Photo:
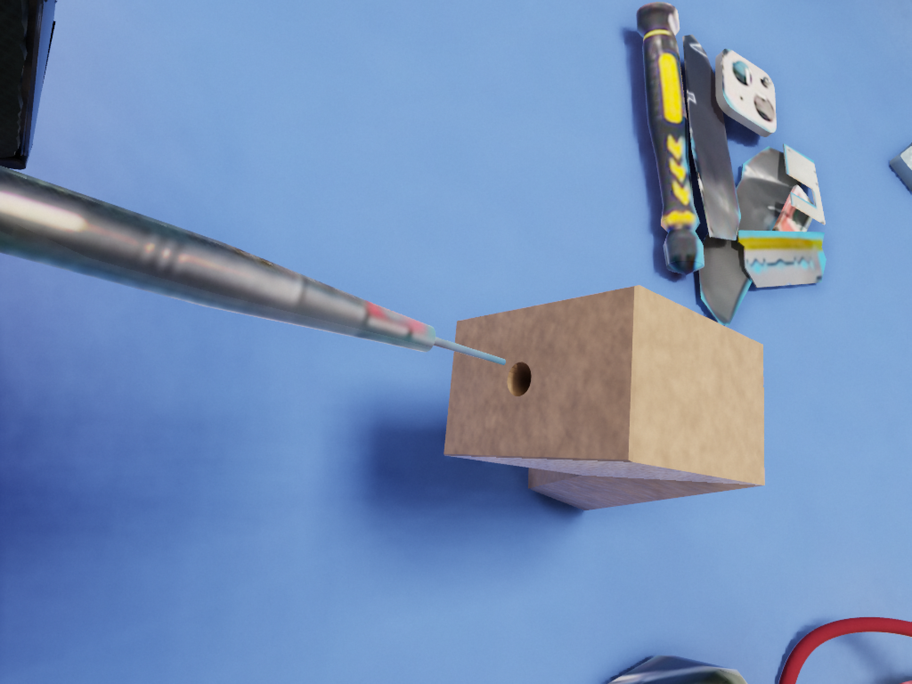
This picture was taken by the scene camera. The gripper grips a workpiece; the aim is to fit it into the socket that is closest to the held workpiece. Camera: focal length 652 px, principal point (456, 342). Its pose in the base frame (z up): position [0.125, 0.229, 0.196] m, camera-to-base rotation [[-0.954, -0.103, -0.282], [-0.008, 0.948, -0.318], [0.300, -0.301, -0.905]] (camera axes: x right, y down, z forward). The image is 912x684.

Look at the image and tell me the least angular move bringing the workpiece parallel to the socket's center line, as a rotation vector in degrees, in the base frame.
[0, 1, 0]
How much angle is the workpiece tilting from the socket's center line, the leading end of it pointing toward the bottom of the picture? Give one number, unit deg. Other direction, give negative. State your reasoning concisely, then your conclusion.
Leading end at (503, 362)
50 mm back along its center line: (264, 289)
If it were straight, that would be at (262, 293)
The difference has a component of 4.2 px toward the top of the picture
At about 6.91 px/mm, that's 4.2 / 6.91 = 0.6 mm
Its rear end leans asin(0.6 / 50) = 1° that way, so its leading end points toward the bottom of the picture
So: 1
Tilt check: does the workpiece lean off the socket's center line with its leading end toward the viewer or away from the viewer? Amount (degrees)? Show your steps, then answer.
Leading end at (503, 362)
50 mm back along its center line: (264, 289)
If it were straight, that would be at (262, 293)
The difference has a component of 1.0 px toward the viewer
At about 2.73 px/mm, that's 1.0 / 2.73 = 0.4 mm
Its rear end leans asin(0.4 / 50) = 0° that way
So: 0°
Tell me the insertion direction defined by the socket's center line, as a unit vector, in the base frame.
[-0.91, 0.00, -0.41]
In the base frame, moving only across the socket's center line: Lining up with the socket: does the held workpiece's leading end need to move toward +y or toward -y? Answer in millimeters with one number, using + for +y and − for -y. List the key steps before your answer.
Move toward the bottom of the picture ≈ 2.4 mm, along [0.16, 0.92, -0.35]
Move away from the viewer ≈ 1.5 mm, along [0.38, -0.39, -0.84]
y: 2.4 × 0.92 + 1.5 × -0.39 = 1.6 mm
So: 1.6
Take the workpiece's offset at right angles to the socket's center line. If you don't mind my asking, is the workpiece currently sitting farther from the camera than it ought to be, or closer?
closer
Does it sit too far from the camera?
No.
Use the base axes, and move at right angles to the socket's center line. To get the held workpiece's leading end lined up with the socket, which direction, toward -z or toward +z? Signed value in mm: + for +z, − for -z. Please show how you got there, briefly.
Move toward the bottom of the picture ≈ 2.4 mm, along [0.16, 0.92, -0.35]
Move away from the viewer ≈ 1.5 mm, along [0.38, -0.39, -0.84]
z: 2.4 × -0.35 + 1.5 × -0.84 = -2.1 mm
So: -2.1
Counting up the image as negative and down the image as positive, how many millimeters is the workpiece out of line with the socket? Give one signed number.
-2.4 mm
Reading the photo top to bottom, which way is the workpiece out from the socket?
Toward the top
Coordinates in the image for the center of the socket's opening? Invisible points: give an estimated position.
(519, 379)
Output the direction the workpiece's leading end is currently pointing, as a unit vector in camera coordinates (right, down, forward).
[0.74, 0.23, 0.64]
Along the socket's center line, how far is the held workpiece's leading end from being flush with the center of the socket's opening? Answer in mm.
6.8 mm
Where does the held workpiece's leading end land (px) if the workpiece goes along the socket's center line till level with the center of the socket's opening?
(527, 368)
